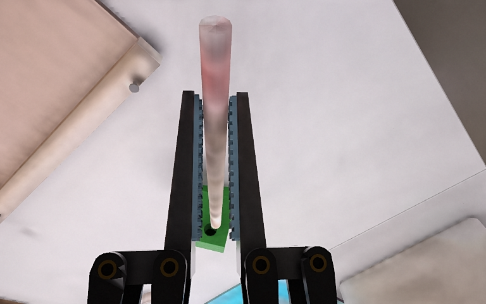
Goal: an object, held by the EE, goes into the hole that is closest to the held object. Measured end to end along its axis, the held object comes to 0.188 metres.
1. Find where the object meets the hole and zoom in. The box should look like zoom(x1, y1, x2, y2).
zoom(140, 170, 240, 270)
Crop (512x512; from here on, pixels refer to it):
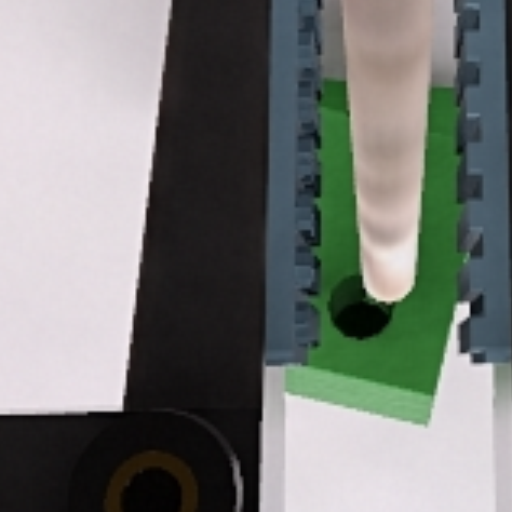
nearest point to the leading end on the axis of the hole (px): [361, 295]
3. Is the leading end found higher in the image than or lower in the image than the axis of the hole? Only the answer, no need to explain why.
higher
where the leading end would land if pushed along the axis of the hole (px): [388, 288]
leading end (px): [388, 277]
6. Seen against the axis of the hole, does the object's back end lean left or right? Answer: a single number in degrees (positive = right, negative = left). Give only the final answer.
-0.9
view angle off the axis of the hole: 12.7°
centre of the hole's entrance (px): [361, 305]
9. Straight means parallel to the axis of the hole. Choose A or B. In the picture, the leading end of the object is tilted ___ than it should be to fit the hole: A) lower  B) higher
A
